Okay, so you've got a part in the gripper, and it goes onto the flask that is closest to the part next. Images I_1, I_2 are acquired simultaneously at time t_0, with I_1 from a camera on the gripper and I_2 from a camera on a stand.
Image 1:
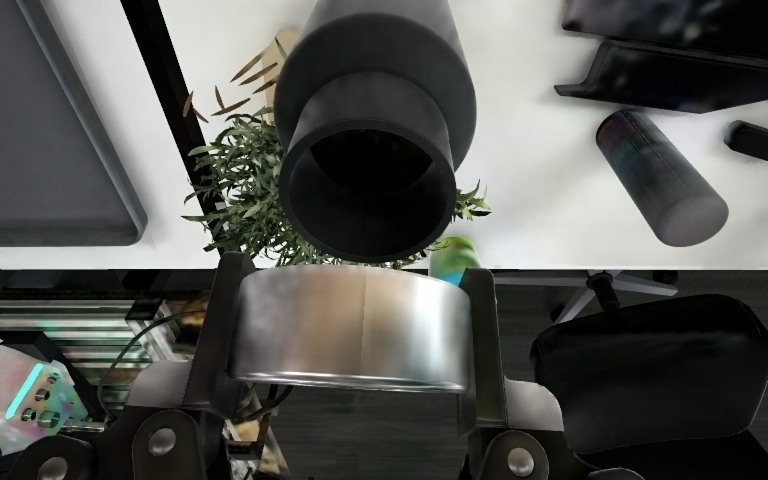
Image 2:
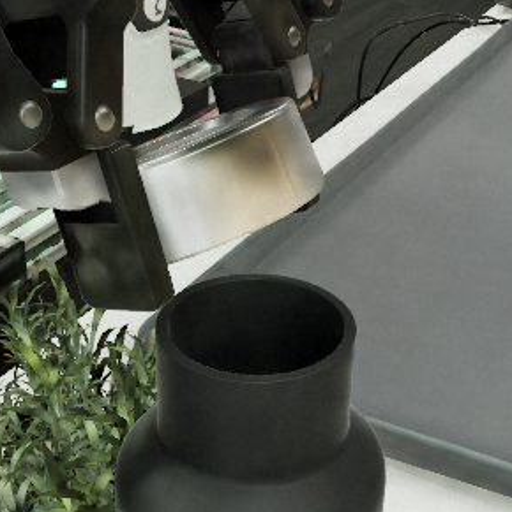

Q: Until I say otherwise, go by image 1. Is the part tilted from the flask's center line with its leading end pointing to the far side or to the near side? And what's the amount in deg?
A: Near side, 29 degrees
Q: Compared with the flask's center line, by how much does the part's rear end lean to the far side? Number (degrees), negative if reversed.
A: 29
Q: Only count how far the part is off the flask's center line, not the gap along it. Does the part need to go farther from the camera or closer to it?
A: Closer to the camera, by 13.1 mm.
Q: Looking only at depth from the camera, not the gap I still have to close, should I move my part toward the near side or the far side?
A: Toward the near side.
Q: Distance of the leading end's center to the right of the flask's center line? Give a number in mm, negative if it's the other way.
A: -0.3
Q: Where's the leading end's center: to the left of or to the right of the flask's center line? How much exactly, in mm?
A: Left, 0.3 mm
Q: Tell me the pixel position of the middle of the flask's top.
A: (367, 201)
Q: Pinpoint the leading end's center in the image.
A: (356, 294)
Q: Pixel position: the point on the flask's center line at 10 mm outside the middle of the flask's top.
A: (364, 224)
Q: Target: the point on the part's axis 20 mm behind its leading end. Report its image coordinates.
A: (350, 375)
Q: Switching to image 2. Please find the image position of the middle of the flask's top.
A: (257, 323)
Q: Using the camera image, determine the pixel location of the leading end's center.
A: (216, 225)
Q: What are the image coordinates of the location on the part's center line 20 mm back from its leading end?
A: (183, 148)
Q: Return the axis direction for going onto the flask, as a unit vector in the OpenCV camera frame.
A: [-0.11, 0.86, 0.49]
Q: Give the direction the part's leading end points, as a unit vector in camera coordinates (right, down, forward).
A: [0.34, 0.90, 0.27]
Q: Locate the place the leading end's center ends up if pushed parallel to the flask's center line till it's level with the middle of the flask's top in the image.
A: (216, 305)
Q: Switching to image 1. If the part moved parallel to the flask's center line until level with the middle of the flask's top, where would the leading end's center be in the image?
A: (362, 236)
